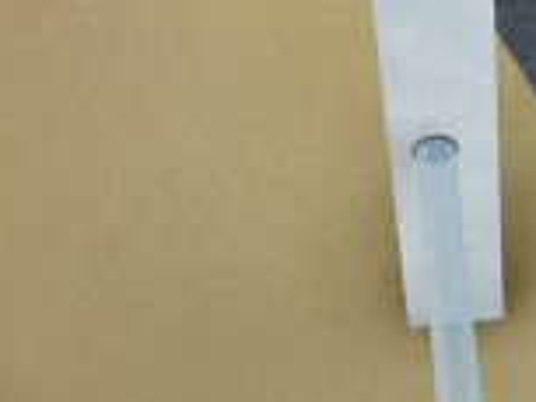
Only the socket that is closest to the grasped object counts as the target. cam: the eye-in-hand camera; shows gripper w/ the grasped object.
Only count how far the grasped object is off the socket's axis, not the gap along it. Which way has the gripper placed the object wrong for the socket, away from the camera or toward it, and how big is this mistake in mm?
Toward the camera, 3.6 mm.

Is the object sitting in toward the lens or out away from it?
in
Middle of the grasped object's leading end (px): [435, 153]
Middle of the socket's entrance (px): [434, 150]
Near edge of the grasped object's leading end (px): [434, 140]
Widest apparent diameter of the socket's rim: 50 px
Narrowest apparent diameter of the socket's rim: 31 px
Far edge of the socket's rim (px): [436, 165]
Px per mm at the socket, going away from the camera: 3.9
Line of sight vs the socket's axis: 51 degrees
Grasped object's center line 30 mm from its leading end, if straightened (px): [448, 311]
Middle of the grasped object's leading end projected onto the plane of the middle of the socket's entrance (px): [434, 136]
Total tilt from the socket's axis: 1 degree
